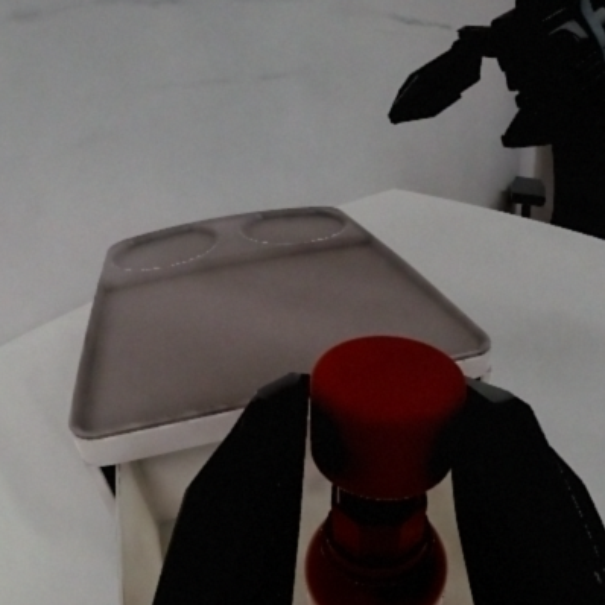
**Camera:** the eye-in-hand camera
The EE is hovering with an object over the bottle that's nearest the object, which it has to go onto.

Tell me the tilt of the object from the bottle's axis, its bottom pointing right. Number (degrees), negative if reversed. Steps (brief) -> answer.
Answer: Bottom at [382, 448]
20 mm back along its center line: [390, 369]
If it were straight, that would be at [384, 371]
The difference has a component of 5.3 px right
At about 5.28 px/mm, that's 5.3 / 5.28 = 1.0 mm
Its top leans asin(1.0 / 20) = 3° that way, so its bottom points left
So: -3
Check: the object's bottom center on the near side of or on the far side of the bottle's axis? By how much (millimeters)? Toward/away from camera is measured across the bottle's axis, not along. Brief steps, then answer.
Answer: Bottom at [382, 448], bottle at [379, 488]
Gap along the axis ≈ 19.0 mm
Pushed straight on, it lands at [380, 505]
Its miss has a component of 16.8 px to the near side
Scale that way ≈ 3.09 px/mm
Offset = 16.8 / 3.09 = 5.4 mm
So: Near side, 5.4 mm
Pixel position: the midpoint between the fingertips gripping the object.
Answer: [382, 383]
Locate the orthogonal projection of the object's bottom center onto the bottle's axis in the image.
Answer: [381, 431]
